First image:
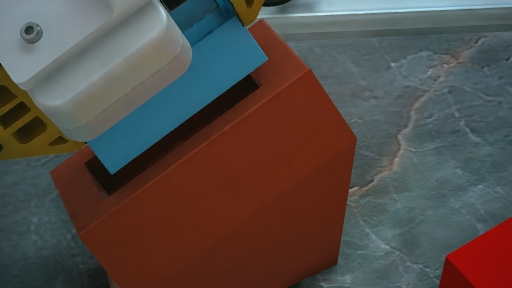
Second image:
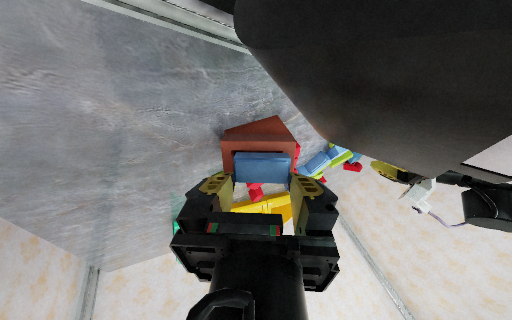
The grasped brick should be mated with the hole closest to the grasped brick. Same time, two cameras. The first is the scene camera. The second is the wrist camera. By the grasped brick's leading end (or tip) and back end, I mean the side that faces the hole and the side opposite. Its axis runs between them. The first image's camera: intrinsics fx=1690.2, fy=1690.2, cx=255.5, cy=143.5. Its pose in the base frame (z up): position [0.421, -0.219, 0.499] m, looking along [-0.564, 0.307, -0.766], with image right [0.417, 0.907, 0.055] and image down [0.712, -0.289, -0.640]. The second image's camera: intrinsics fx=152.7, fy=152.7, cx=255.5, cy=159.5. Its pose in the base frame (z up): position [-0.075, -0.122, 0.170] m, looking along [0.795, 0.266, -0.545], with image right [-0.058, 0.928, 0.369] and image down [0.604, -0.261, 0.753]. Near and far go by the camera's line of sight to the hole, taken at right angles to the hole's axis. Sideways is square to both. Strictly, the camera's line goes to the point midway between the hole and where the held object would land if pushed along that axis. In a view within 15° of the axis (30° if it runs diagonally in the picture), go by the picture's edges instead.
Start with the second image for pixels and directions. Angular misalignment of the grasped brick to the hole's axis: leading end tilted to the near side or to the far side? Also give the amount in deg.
4° to the far side
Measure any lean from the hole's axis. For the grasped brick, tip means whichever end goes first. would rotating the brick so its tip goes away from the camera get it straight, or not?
no
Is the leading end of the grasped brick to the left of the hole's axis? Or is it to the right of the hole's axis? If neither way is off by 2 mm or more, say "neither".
Right
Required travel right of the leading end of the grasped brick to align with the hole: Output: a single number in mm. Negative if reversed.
-6.9
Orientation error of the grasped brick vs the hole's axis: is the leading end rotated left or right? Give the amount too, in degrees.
1° right
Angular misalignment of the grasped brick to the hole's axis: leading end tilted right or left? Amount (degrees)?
1° right
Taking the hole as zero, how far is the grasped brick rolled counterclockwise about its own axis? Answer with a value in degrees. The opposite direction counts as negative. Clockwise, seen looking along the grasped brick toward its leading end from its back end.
0
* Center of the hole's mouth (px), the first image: [171, 125]
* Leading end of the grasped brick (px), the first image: [180, 103]
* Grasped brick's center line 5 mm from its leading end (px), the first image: [172, 92]
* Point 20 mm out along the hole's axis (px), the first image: [138, 81]
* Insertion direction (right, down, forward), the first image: [0.51, 0.72, 0.46]
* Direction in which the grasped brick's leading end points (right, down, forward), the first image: [0.54, 0.74, 0.40]
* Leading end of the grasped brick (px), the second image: [262, 164]
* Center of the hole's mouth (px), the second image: [256, 162]
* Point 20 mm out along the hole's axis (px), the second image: [256, 169]
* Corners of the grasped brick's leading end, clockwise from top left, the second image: [236, 152], [288, 153], [286, 176], [237, 175]
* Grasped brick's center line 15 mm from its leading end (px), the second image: [261, 169]
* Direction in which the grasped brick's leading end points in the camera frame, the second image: [0.06, -0.35, 0.94]
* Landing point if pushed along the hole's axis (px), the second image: [262, 162]
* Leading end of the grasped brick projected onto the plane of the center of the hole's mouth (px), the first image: [188, 114]
